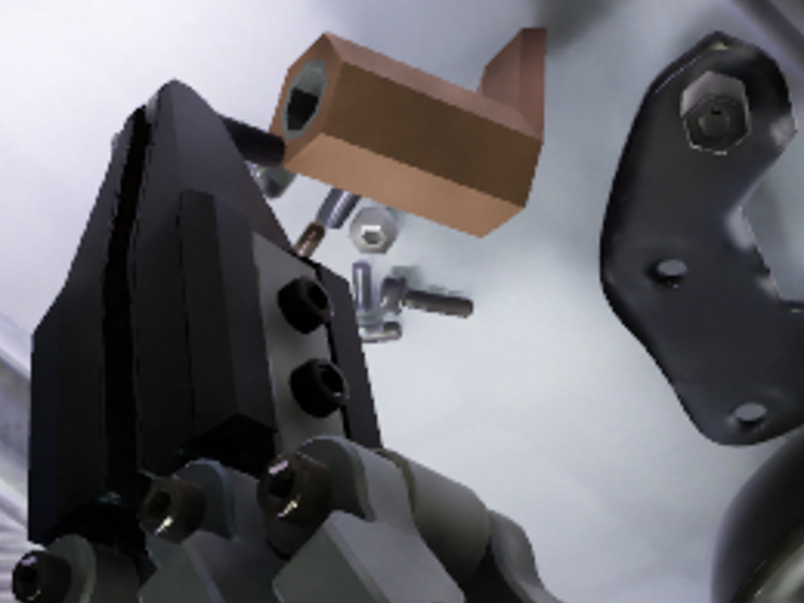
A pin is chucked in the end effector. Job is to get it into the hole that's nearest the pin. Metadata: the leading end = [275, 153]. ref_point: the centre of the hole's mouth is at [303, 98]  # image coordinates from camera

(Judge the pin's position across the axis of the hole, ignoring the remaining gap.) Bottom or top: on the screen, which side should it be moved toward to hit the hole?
top
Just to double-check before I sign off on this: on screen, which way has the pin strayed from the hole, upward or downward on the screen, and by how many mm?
Downward, 8.2 mm
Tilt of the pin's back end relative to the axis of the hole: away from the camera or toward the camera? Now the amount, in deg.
12.5° toward
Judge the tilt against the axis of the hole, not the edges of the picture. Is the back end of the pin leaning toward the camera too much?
Yes
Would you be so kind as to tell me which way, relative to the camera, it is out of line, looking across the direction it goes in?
Toward the camera
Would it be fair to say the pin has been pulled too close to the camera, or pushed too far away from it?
pulled
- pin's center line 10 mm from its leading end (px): [215, 131]
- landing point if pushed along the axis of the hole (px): [296, 161]
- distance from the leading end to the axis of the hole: 9.6 mm
